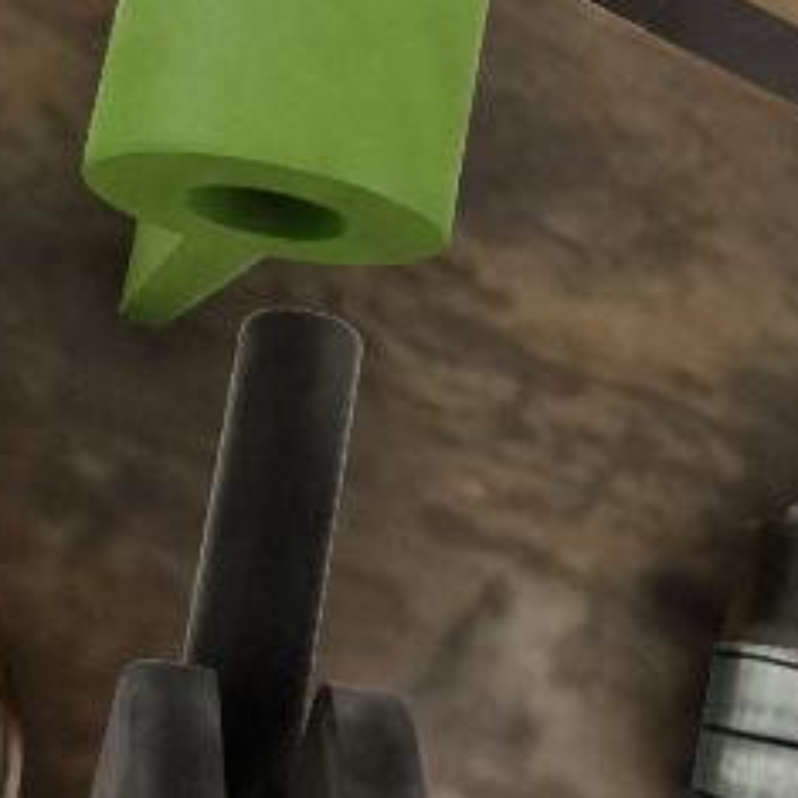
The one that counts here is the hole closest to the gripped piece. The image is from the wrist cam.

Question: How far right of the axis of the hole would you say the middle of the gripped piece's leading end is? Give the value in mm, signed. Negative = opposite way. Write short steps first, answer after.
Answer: Leading end at [304, 318], hole at [265, 214]
Gap along the axis ≈ 8.8 mm
Pushed straight in, it lands at [323, 216]
Its miss has a component of 57.6 px right
Scale that way ≈ 11.96 px/mm
Offset = 57.6 / 11.96 = 4.8 mm
Answer: 4.8
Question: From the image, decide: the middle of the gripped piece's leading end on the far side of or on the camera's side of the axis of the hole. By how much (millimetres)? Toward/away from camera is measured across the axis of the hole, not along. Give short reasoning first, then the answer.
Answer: Leading end at [304, 318], hole at [265, 214]
Gap along the axis ≈ 8.8 mm
Pushed straight in, it lands at [323, 216]
Its miss has a component of 8.6 px towards the camera
Scale that way ≈ 3.0 px/mm
Offset = 8.6 / 3.0 = 2.9 mm
Answer: camera's side, 2.9 mm
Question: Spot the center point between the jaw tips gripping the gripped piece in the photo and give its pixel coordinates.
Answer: [246, 773]
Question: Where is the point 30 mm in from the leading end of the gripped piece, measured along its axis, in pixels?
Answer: [241, 696]
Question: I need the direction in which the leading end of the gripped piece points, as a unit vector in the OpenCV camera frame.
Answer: [0.15, -0.95, 0.26]
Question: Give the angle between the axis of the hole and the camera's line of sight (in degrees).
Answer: 76°
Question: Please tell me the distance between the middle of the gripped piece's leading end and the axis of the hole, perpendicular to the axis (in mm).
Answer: 5.6 mm
